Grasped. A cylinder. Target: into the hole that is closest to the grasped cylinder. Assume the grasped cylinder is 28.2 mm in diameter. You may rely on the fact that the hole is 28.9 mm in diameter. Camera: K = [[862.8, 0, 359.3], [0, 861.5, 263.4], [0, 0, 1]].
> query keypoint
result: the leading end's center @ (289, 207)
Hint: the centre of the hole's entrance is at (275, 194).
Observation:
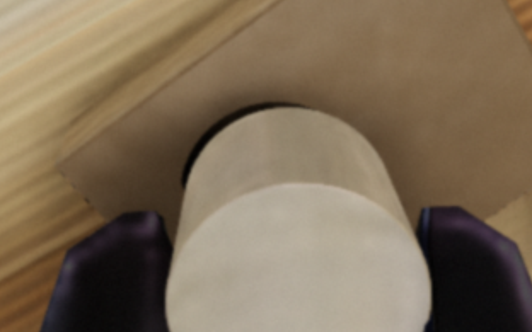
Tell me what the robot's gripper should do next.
Tilt the cylinder's rear end 5.4 deg right, pivoting on its leading end. Move the cylinder 1.2 mm left and 3.1 mm away from the camera. Then guide it straight in.

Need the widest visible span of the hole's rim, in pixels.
188 px

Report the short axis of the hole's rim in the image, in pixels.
176 px

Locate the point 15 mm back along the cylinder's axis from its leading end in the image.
(294, 252)

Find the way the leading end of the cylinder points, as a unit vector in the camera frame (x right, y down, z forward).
[-0.11, -0.42, 0.90]

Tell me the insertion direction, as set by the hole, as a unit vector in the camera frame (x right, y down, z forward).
[-0.21, -0.40, 0.89]

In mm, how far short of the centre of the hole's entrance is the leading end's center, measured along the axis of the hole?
15.0 mm

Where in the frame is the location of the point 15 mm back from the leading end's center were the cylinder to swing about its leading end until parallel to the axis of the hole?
(306, 249)

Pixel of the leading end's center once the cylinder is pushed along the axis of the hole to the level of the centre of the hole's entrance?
(276, 174)
